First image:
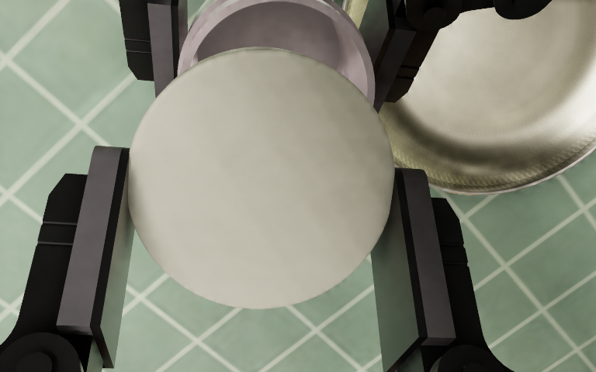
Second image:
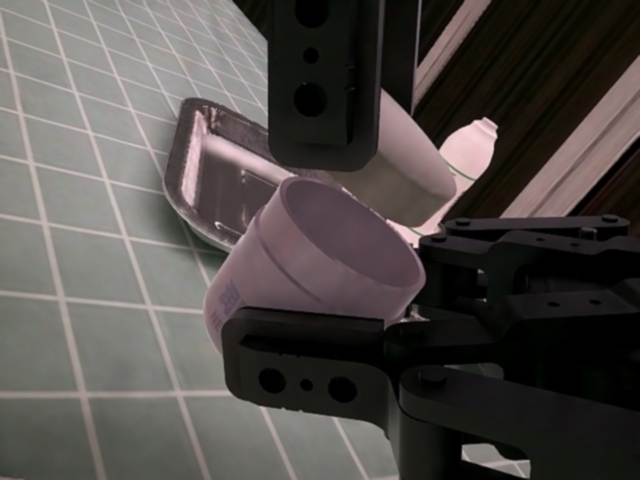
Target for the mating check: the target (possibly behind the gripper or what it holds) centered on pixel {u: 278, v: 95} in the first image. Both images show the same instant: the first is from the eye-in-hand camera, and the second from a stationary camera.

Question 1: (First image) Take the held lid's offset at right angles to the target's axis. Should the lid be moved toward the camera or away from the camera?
toward the camera
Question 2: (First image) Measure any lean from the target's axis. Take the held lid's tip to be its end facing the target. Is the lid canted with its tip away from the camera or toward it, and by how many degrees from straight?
Tip away from the camera, 10°
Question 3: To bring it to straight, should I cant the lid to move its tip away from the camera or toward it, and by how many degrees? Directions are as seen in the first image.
Tip toward the camera, 10°
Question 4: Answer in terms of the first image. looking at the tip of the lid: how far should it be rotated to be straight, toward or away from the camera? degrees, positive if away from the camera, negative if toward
-10°
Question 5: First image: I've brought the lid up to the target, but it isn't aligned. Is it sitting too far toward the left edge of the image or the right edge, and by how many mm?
The left edge, 6.7 mm
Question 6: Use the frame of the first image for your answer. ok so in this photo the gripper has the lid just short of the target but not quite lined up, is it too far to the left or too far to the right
too far to the left
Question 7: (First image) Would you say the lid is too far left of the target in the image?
Yes
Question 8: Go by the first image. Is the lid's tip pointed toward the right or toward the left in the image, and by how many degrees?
Toward the left, 2°
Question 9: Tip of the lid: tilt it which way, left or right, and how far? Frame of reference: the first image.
2° to the right
